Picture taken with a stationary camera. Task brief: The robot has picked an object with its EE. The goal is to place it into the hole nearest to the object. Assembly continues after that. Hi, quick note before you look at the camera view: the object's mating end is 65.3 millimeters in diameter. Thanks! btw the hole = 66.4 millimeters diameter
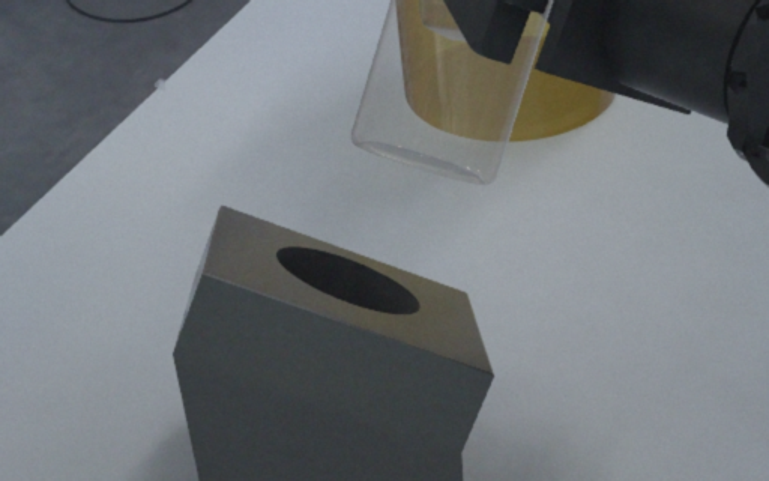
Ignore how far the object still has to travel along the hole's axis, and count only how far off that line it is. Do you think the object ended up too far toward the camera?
No
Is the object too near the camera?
No
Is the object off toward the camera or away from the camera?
away from the camera
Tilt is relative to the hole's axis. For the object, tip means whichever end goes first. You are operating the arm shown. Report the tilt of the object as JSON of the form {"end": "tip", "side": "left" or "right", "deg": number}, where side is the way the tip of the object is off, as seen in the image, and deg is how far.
{"end": "tip", "side": "right", "deg": 5}
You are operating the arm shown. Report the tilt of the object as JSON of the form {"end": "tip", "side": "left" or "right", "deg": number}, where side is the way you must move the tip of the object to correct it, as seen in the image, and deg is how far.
{"end": "tip", "side": "left", "deg": 5}
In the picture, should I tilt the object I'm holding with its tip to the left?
Yes
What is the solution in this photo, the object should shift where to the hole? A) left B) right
A
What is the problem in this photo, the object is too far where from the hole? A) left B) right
B
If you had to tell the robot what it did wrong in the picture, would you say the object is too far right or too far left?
I'd say it's too far right.
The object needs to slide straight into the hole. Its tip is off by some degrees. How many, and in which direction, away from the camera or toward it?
5 degrees, toward the camera.
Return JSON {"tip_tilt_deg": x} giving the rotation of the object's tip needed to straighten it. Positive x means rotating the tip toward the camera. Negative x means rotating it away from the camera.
{"tip_tilt_deg": -5}
